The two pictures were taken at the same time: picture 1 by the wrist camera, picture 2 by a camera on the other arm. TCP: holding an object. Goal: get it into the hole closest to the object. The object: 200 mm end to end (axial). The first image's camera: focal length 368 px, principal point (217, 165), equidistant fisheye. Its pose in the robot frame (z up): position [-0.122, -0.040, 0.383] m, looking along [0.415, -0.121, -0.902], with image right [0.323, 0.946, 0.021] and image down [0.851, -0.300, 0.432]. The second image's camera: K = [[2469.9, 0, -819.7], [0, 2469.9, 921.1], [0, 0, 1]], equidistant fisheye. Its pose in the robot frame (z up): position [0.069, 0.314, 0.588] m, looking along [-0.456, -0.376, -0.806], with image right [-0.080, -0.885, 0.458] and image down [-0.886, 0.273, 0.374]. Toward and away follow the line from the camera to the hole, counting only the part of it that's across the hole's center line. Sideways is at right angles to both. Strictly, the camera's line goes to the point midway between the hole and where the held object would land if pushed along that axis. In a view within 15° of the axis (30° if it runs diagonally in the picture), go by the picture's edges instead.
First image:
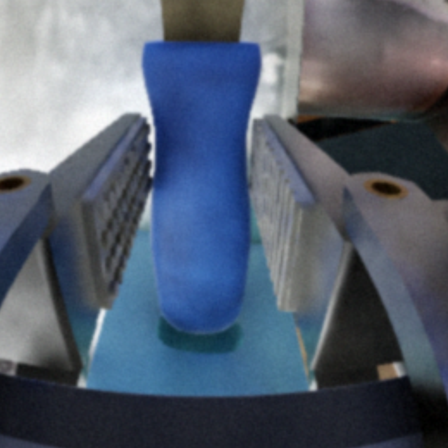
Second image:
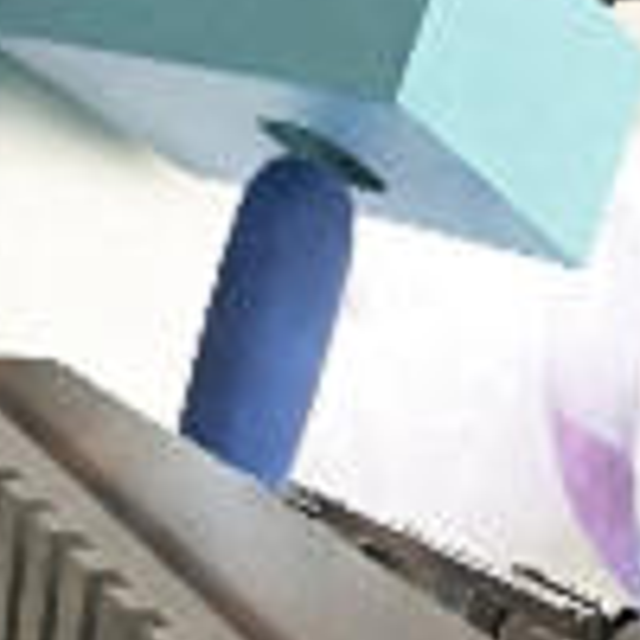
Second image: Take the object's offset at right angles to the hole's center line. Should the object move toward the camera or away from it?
toward
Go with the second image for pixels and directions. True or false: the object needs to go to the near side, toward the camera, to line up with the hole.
True
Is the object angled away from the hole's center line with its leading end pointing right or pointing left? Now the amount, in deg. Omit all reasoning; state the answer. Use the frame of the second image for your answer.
Left, 5°
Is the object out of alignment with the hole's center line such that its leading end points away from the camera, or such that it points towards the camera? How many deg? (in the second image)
Towards, 6°
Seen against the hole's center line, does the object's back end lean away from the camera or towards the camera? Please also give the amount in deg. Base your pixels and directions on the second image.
Away, 6°
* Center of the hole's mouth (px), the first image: (200, 332)
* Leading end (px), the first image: (201, 326)
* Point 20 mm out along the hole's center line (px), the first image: (207, 298)
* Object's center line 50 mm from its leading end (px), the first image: (200, 223)
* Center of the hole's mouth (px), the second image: (323, 156)
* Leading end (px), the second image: (313, 161)
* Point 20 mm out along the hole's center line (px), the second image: (290, 249)
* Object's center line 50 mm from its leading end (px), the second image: (249, 404)
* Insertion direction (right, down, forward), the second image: [0.35, -0.91, -0.23]
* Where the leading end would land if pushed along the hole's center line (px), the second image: (316, 154)
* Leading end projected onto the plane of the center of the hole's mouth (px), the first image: (200, 328)
